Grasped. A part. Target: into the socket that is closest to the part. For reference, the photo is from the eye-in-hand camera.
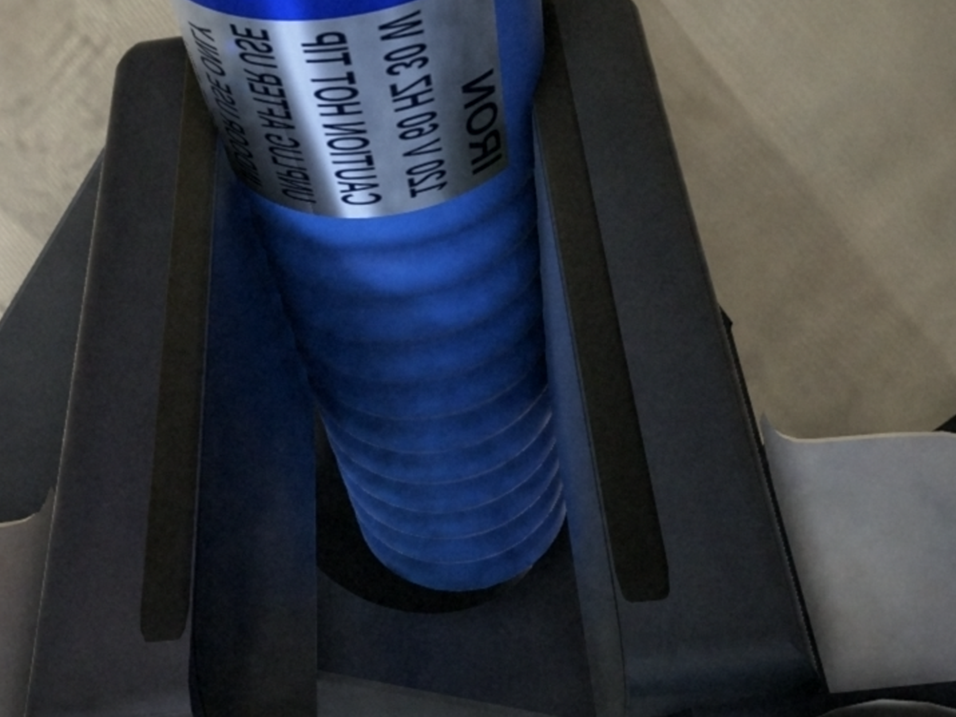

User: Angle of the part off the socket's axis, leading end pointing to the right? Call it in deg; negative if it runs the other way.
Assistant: 16

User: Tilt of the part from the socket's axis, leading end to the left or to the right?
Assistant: right

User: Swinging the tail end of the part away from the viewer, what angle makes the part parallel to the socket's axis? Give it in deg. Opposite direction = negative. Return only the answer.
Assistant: 7

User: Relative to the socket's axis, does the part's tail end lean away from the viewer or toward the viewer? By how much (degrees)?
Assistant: toward, 7 deg

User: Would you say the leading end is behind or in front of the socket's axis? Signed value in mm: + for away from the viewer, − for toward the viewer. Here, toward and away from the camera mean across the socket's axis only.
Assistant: -1.4

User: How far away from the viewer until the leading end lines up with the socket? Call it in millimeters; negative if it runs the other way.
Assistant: 1.4

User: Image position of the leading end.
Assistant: (462, 499)

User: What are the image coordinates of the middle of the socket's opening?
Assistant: (419, 494)

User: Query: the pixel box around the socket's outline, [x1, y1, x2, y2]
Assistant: [286, 394, 547, 612]

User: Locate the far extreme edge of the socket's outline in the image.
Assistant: (449, 400)

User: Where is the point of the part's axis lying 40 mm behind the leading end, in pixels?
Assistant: (374, 61)

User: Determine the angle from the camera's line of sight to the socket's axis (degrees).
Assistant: 37 deg

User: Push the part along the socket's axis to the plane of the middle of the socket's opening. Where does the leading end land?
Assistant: (455, 520)
